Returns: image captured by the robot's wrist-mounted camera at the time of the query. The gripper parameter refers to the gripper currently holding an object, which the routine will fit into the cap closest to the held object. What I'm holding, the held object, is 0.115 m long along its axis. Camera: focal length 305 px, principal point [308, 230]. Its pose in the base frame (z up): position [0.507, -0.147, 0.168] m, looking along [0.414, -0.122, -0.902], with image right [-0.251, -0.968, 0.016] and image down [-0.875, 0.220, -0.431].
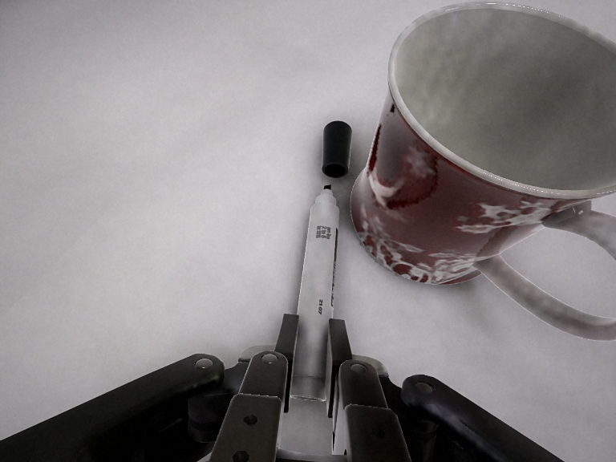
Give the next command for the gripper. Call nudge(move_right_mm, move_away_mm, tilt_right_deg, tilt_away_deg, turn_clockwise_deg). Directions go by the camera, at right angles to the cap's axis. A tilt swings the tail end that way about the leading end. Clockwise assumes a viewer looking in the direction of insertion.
nudge(3.3, -1.6, 0, 8, 0)

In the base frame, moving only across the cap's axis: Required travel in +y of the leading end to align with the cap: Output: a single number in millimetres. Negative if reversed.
-3

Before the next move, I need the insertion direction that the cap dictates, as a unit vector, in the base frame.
[0.94, -0.35, 0.00]

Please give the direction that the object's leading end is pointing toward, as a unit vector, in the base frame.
[0.93, -0.35, -0.13]

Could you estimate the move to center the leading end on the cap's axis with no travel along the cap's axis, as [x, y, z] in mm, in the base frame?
[-1.2, -3.1, 1.8]
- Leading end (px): [328, 185]
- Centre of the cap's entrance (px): [335, 170]
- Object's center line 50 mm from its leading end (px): [321, 257]
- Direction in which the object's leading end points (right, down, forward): [0.11, -0.83, 0.54]
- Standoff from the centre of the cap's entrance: 10 mm
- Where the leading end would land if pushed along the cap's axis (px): [329, 171]
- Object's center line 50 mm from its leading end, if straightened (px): [321, 262]
